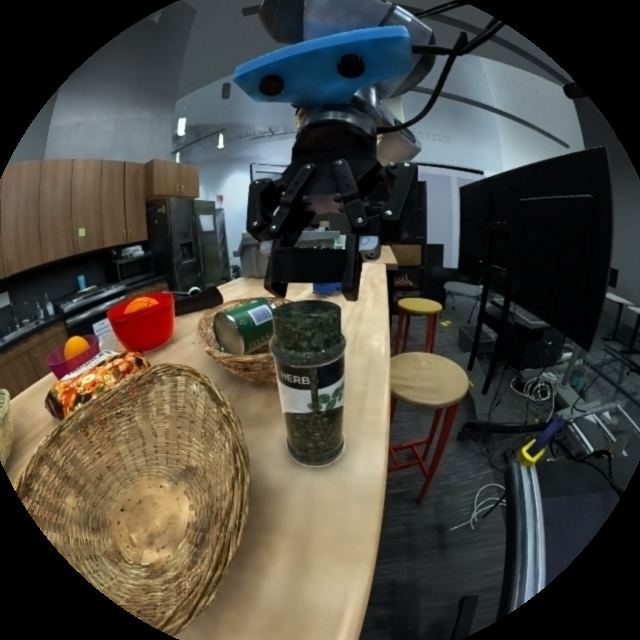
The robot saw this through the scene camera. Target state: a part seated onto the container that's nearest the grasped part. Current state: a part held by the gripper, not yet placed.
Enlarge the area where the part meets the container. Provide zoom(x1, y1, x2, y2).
zoom(240, 220, 390, 370)
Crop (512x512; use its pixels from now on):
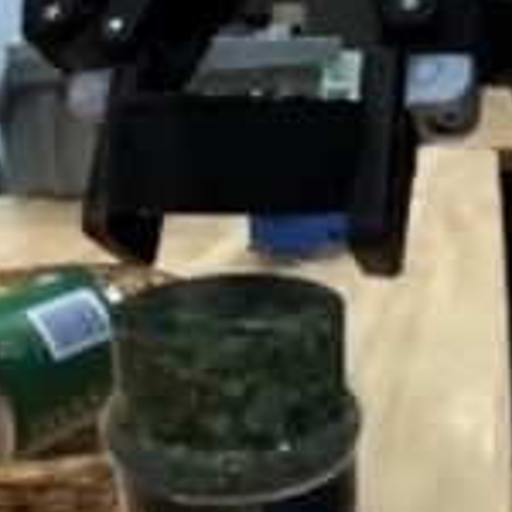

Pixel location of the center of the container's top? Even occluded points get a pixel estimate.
(226, 306)

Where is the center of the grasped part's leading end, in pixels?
(238, 206)

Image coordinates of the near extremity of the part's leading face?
(242, 216)

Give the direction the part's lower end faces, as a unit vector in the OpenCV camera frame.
[-0.01, 0.98, 0.22]

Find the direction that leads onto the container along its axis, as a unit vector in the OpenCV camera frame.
[0.04, 0.93, 0.36]

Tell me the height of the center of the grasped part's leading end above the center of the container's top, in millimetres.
14.6

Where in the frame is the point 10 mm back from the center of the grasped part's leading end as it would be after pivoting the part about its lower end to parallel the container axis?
(236, 153)

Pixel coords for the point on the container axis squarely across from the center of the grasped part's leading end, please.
(221, 224)

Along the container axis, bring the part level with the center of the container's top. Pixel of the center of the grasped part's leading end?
(242, 282)

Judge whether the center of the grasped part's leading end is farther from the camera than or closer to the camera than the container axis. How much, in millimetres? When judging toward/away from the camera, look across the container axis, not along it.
14.1 mm farther

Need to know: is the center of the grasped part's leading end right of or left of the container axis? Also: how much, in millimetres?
3.2 mm right

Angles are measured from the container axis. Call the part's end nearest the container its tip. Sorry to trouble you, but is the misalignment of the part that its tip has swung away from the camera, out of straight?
No

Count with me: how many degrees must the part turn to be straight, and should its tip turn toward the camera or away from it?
8 degrees, away from the camera.

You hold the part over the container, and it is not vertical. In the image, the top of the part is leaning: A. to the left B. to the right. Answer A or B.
B

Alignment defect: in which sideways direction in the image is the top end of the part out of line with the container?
Right
